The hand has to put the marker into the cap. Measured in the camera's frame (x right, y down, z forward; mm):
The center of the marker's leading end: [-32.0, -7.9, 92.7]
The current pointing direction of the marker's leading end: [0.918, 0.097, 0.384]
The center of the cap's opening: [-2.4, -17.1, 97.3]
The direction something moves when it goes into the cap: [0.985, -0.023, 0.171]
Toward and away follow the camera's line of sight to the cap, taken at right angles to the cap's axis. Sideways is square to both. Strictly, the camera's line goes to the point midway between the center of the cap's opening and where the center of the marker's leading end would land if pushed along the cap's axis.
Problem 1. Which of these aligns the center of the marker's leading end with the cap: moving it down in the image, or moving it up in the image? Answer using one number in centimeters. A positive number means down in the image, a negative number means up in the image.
-0.85

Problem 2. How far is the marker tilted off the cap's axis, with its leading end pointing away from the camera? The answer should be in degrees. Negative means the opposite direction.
12

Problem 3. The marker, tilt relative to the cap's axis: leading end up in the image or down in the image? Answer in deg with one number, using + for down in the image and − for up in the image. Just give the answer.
8
